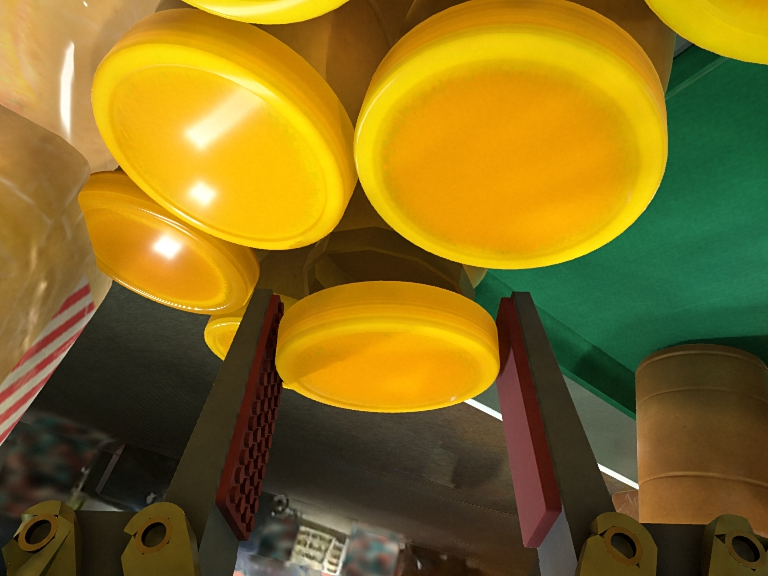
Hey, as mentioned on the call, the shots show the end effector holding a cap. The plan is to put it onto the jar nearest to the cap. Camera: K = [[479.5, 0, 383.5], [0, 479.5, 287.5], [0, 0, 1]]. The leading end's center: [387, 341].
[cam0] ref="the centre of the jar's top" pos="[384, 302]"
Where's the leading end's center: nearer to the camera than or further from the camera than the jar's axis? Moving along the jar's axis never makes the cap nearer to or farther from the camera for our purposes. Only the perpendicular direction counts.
Nearer

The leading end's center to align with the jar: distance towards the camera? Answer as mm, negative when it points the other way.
-6.7

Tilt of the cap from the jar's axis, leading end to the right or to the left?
Left

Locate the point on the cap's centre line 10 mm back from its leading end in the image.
[387, 375]

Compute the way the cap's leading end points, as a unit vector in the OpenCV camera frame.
[0.02, -0.83, 0.55]

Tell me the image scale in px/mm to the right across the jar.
3.3

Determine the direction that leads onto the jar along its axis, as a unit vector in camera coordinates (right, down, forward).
[0.23, -0.81, 0.54]

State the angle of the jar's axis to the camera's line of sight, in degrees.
59°

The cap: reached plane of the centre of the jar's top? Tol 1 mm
No

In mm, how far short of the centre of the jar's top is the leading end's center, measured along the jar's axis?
15.6 mm

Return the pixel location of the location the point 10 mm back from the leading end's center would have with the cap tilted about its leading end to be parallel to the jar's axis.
[379, 374]

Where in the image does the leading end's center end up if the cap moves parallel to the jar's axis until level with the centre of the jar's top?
[399, 294]

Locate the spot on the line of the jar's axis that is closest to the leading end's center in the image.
[371, 348]
